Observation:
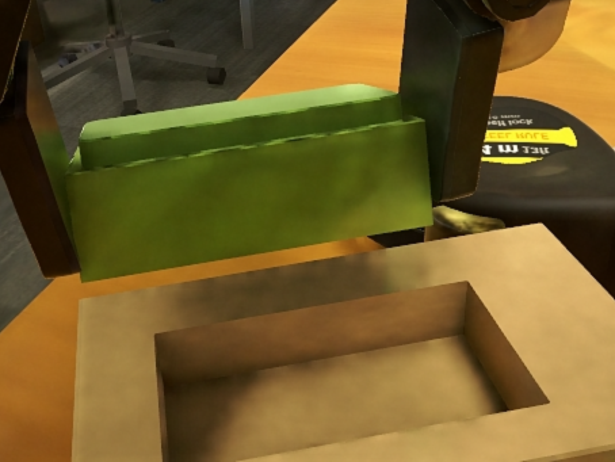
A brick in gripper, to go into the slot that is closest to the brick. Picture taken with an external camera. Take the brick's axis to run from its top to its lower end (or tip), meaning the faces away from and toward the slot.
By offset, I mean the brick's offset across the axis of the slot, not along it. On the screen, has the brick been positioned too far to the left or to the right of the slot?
It has been positioned too far to the left.
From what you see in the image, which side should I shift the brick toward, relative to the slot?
The right
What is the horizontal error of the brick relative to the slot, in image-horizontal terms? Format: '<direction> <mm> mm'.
left 14 mm
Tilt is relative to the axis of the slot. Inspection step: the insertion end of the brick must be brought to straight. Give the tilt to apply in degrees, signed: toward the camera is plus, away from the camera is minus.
-18°
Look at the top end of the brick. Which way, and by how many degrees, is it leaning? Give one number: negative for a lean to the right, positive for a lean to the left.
+3°
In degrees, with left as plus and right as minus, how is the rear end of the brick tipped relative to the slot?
+3°
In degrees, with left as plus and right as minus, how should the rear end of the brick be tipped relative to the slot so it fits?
-3°
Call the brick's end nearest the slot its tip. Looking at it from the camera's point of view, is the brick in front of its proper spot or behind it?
behind
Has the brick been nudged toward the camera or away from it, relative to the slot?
Away from it
